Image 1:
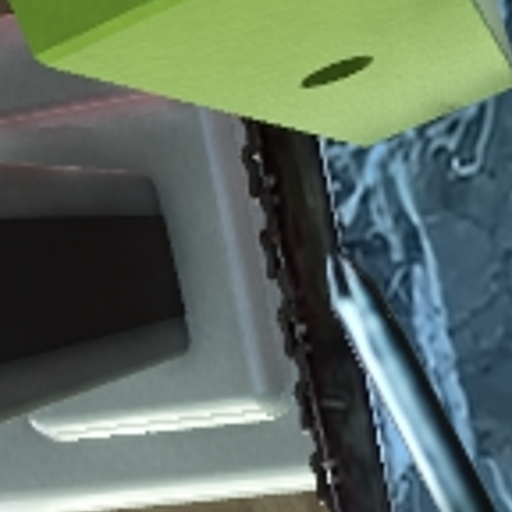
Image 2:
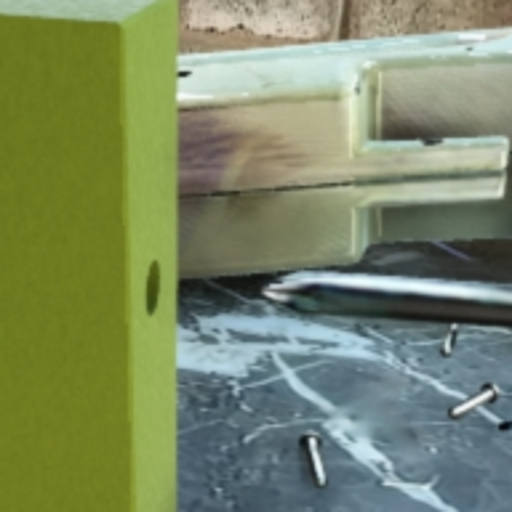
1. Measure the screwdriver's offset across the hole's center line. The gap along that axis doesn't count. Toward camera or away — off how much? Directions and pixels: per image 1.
2.6 mm toward the camera.
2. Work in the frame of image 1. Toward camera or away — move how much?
2.6 mm away from the camera.
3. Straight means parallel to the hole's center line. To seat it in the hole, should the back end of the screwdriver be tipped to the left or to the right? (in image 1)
left
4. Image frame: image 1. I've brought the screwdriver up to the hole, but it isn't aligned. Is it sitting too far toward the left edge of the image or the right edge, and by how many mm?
The left edge, 7.0 mm
